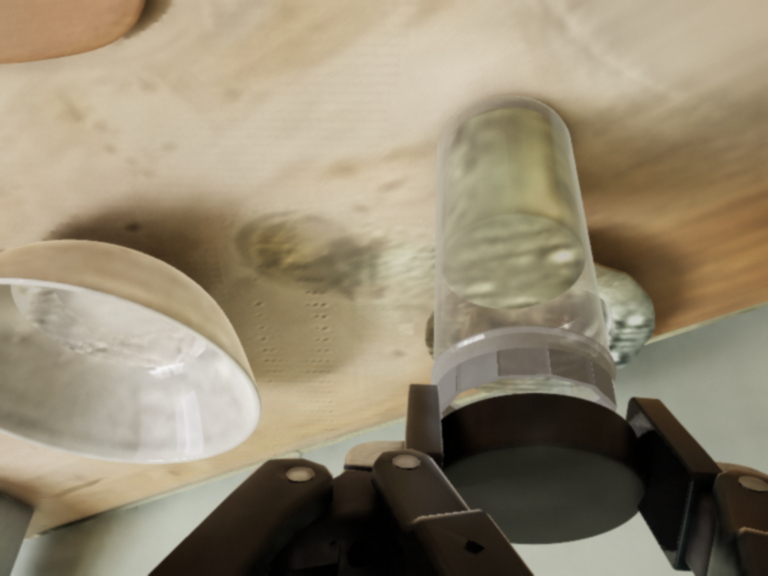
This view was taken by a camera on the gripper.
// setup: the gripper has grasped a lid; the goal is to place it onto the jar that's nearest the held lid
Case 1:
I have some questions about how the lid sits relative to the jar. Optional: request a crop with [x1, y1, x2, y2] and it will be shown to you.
[310, 256, 630, 576]
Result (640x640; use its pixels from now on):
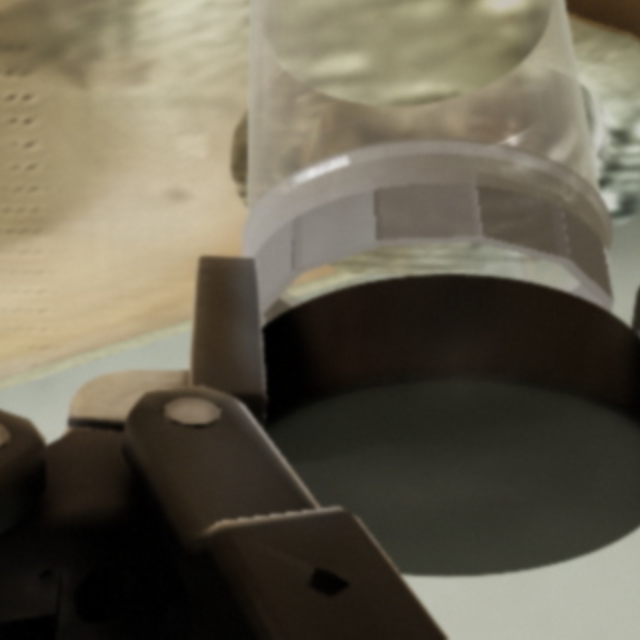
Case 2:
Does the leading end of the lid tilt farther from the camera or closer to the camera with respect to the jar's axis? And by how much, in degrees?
4.6° farther
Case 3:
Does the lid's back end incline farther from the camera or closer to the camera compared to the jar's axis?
Closer
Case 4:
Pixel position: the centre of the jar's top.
(430, 331)
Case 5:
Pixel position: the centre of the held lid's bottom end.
(436, 391)
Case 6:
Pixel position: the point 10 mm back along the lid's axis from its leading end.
(443, 468)
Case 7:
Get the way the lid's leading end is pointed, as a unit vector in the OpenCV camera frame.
[0.07, -0.73, 0.68]
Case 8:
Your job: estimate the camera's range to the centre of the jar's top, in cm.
17.2 cm
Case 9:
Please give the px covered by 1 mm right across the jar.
8.2
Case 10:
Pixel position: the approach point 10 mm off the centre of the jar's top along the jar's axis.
(437, 406)
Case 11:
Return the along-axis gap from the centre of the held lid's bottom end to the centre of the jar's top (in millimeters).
7.7
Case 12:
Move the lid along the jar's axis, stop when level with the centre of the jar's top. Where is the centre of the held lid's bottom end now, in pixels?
(431, 333)
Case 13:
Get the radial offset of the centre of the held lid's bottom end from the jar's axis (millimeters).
0.7
